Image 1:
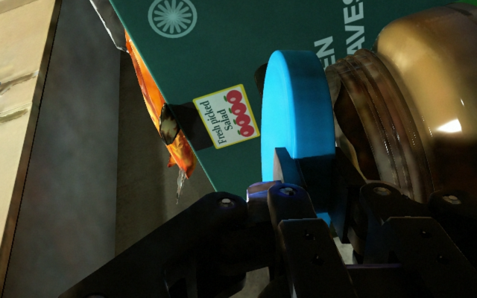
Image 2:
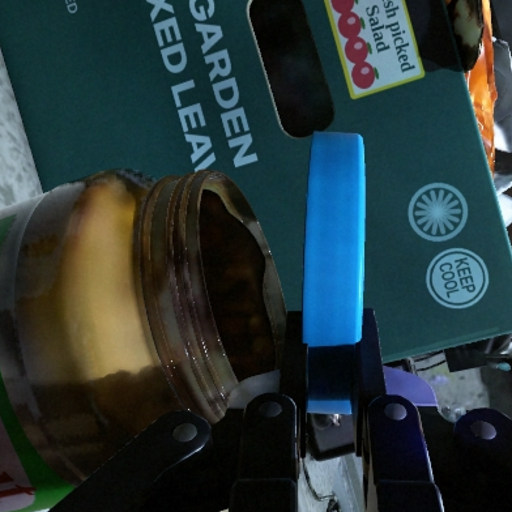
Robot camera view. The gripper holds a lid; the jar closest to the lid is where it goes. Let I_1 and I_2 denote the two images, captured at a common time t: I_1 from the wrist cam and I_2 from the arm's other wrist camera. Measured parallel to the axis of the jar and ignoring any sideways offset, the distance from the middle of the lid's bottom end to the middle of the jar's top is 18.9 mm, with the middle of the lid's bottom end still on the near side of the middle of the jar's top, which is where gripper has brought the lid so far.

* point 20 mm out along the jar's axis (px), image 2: (310, 276)
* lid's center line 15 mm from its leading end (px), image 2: (353, 272)
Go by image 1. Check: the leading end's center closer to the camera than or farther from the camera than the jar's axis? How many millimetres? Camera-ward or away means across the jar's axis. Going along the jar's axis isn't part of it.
farther, 8 mm
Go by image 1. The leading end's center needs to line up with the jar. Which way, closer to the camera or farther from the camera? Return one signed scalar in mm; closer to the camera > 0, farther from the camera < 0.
+8
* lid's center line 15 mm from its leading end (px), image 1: (275, 153)
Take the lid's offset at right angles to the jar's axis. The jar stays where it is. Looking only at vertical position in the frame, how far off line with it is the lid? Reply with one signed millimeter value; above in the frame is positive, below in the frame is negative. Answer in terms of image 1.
+8 mm
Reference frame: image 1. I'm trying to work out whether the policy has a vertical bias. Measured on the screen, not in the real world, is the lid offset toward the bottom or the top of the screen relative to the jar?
Top
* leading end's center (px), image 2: (310, 270)
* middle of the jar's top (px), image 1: (353, 156)
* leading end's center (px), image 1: (306, 152)
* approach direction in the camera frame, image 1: [0.95, -0.29, -0.09]
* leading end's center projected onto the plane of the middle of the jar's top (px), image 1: (345, 140)
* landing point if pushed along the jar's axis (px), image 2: (259, 284)
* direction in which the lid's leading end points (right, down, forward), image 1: [1.00, -0.02, 0.07]
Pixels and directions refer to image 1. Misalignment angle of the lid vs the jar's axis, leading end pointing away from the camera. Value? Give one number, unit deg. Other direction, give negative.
+10
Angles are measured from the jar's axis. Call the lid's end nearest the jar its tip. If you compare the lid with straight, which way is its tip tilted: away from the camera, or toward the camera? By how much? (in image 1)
Away from the camera, 10 degrees
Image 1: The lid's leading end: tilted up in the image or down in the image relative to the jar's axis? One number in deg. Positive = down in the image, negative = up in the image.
+15
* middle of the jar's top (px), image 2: (252, 292)
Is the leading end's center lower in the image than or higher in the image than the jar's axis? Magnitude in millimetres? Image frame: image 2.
higher, 2 mm
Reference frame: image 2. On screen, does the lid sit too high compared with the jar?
Yes
